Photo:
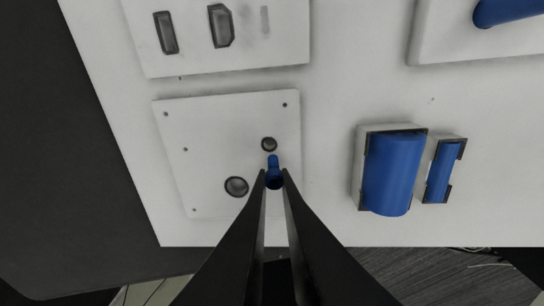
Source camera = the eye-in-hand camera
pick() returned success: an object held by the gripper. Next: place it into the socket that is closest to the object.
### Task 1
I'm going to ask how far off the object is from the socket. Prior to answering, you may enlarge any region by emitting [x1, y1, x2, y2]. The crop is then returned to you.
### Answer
[230, 110, 330, 210]
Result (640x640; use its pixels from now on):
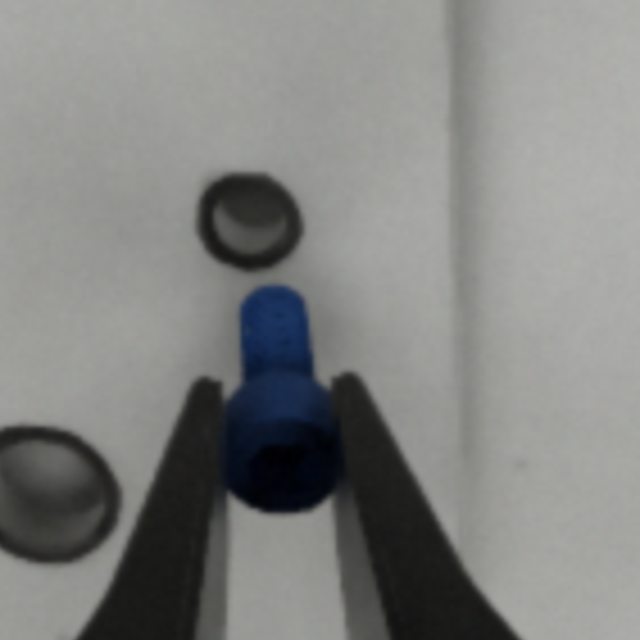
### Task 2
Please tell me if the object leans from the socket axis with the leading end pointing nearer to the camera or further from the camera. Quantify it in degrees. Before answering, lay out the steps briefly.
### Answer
If it were straight, the object would be seen about 24° from end-on
It's seen about 33° from end-on
Its back end leans 33 - 24 = 9° further from the camera, so its leading end points nearer to the camera
Answer: Nearer, 9°
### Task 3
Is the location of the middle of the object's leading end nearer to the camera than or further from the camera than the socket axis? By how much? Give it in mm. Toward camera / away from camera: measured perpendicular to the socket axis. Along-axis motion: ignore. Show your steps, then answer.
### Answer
Leading end at (273, 310), socket at (248, 222)
Gap along the axis ≈ 4.7 mm
Pushed straight in, it lands at (275, 295)
Its miss has a component of 65.7 px further from the camera
Scale that way ≈ 7.55 px/mm
Offset = 65.7 / 7.55 = 8.7 mm
Answer: Further, 8.7 mm
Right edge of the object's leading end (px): (306, 315)
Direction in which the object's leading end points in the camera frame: [-0.01, -0.52, 0.85]
